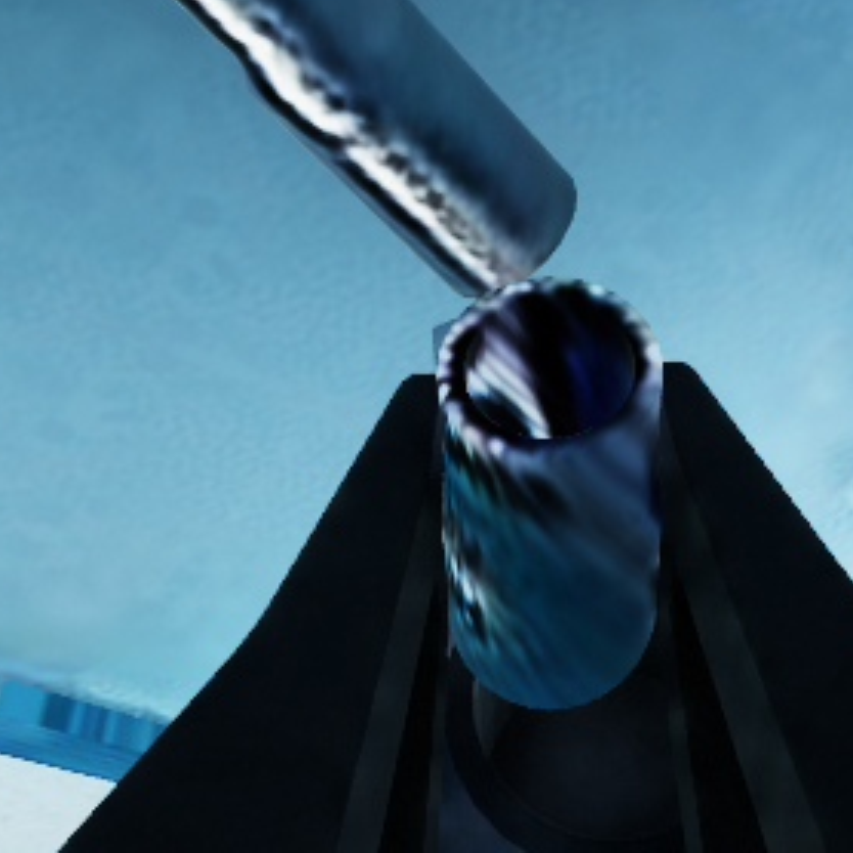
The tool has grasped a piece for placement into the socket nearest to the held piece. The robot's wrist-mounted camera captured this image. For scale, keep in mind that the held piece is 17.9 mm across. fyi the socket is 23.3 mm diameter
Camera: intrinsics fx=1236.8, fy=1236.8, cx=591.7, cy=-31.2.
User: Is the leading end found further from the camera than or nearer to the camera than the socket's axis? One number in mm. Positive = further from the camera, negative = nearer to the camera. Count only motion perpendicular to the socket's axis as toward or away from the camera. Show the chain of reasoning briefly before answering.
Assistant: Leading end at (552, 602), socket at (611, 687)
Gap along the axis ≈ 3.0 mm
Pushed straight in, it lands at (552, 622)
Its miss has a component of 64.3 px further from the camera
Scale that way ≈ 11.32 px/mm
Offset = 64.3 / 11.32 = 5.7 mm
=> 5.7
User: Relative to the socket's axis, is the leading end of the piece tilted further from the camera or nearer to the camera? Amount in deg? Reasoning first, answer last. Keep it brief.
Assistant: Leading end at (552, 602)
30 mm back along its center line: (550, 382)
If it were straight, that would be at (549, 357)
The difference has a component of 24.2 px nearer to the camera
At about 10.48 px/mm, that's 24.2 / 10.48 = 2.3 mm
Its tail end leans asin(2.3 / 30) = 4° that way, so its leading end points further from the camera
=> 4° further
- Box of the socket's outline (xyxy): [473, 561, 750, 841]
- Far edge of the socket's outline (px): (609, 560)
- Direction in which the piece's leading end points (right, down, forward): [-0.01, 0.83, 0.56]
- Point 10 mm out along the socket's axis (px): (613, 615)
